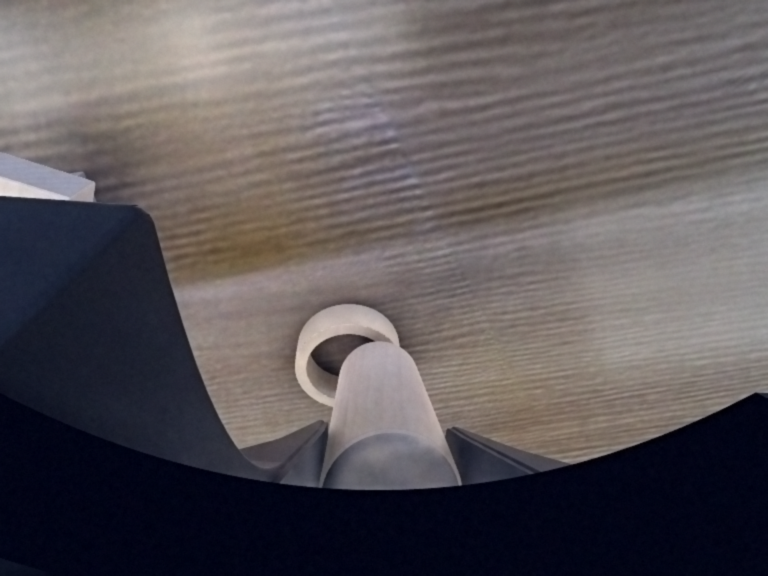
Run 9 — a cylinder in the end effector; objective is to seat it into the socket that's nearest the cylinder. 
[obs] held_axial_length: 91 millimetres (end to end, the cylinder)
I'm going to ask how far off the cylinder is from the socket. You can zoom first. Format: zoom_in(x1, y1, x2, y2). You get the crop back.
zoom_in(170, 206, 540, 576)
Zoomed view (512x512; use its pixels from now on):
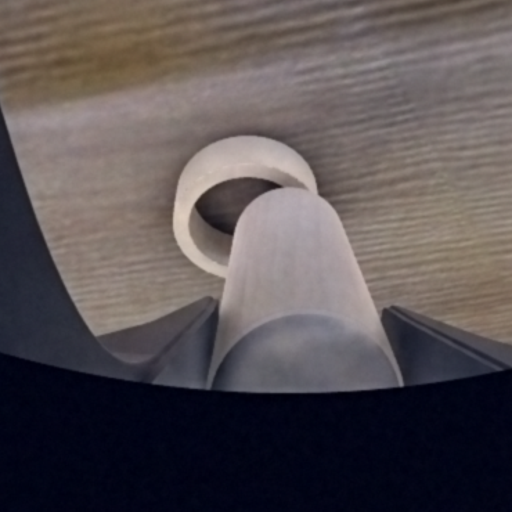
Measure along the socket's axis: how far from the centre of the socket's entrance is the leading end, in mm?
8 mm
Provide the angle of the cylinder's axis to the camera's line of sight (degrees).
16 degrees
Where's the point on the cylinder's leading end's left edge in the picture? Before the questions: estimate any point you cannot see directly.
(233, 243)
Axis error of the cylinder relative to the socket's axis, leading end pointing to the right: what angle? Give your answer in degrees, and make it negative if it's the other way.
+1
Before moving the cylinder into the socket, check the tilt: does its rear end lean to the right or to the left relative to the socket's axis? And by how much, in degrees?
left, 1 degree
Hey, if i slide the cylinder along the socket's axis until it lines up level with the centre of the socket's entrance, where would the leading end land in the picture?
(287, 222)
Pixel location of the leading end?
(289, 241)
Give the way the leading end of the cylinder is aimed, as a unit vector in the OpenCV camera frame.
[-0.03, -0.10, 0.99]
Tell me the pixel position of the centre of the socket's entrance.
(247, 225)
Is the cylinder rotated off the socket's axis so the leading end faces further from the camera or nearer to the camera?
further
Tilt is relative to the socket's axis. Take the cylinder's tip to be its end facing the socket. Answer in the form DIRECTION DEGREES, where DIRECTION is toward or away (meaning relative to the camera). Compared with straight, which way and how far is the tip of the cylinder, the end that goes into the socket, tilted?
away 24
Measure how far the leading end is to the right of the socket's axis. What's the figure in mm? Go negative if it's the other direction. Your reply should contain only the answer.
+12
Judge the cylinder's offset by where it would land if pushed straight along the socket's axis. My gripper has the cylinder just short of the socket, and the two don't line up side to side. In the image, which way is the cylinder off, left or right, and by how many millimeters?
Right, 12 mm
